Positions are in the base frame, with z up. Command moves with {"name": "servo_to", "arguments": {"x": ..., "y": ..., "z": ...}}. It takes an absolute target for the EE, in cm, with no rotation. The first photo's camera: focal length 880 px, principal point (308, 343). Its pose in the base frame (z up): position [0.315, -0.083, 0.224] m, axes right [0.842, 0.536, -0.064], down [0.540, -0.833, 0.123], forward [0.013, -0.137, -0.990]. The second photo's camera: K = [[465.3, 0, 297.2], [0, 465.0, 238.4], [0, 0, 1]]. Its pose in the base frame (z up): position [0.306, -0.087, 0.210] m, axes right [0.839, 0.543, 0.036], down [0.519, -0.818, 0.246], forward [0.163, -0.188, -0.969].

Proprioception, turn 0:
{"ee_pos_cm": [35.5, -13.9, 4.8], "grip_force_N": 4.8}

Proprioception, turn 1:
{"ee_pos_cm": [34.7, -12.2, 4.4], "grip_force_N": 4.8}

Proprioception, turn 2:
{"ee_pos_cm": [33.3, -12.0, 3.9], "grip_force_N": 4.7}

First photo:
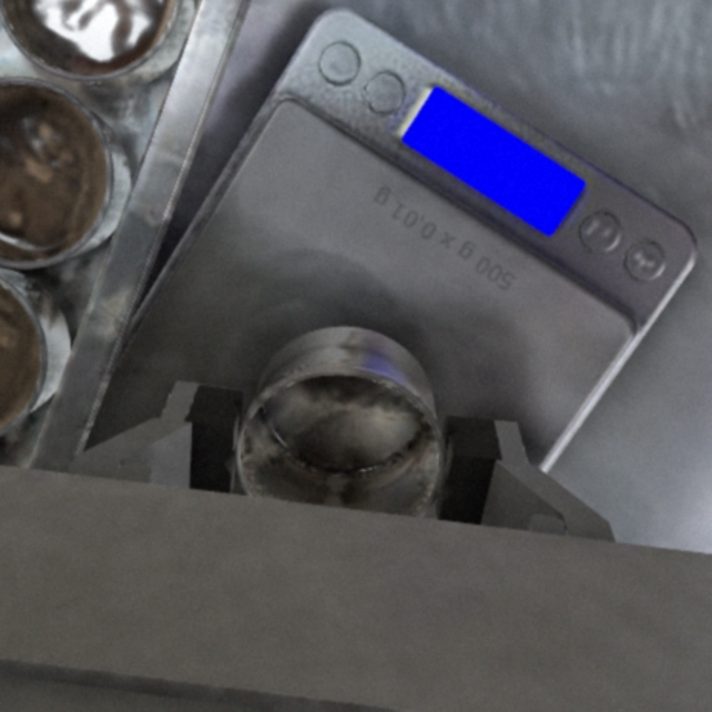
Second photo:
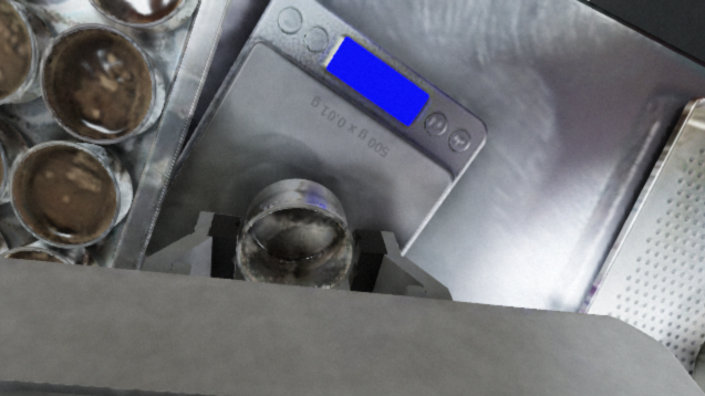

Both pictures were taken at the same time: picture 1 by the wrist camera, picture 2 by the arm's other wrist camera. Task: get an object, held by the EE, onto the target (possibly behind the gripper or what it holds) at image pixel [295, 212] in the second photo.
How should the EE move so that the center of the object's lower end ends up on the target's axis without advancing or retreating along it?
{"name": "servo_to", "arguments": {"x": 33.3, "y": -11.9, "z": 3.9}}
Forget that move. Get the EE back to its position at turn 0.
{"name": "servo_to", "arguments": {"x": 35.5, "y": -13.9, "z": 4.8}}
